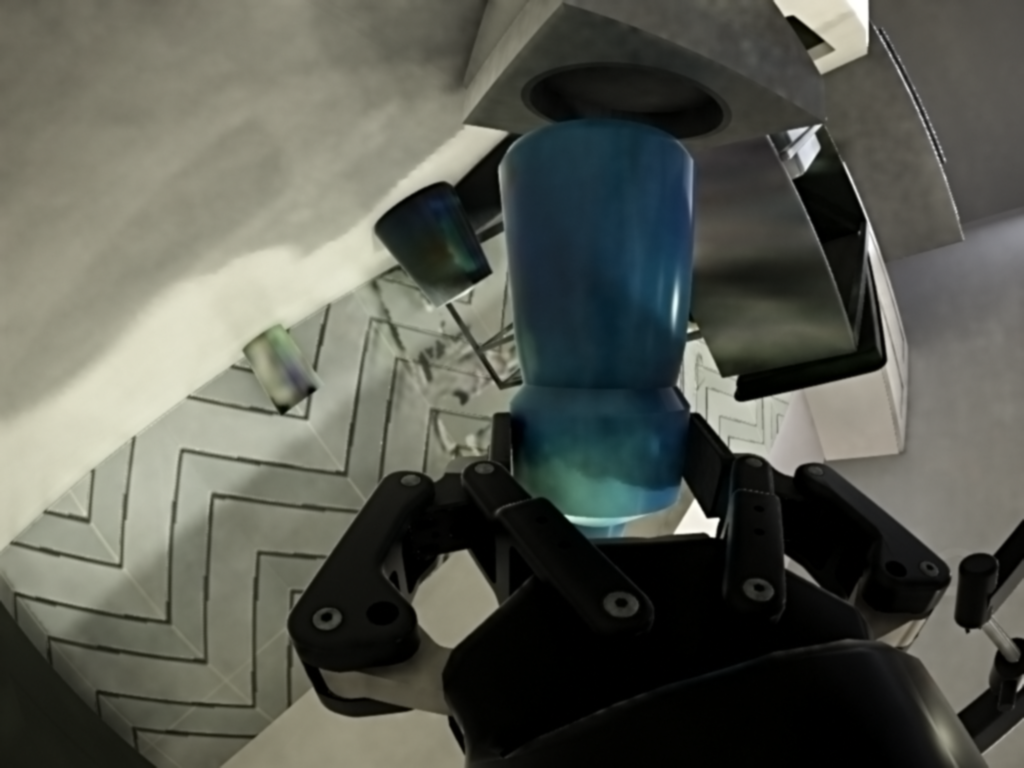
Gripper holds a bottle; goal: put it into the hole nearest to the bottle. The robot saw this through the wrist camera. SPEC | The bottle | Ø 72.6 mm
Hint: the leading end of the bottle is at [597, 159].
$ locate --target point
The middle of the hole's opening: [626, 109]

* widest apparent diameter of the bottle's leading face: 184 px
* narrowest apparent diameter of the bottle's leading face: 72 px
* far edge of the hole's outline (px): [622, 137]
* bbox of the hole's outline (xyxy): [529, 66, 723, 140]
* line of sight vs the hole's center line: 68.1 deg
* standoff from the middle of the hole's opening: 0.0219 m
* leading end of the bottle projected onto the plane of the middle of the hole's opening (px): [601, 106]
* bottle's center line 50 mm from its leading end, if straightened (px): [583, 290]
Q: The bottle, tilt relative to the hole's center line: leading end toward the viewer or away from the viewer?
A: away
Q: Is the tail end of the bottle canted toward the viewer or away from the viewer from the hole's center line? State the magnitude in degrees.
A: toward, 7.8 deg
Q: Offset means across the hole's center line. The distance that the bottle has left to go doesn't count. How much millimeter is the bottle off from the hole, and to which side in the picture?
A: 9.4 mm to the left
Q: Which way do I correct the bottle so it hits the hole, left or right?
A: right
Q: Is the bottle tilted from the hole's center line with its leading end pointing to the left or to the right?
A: left
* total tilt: 10.5 deg
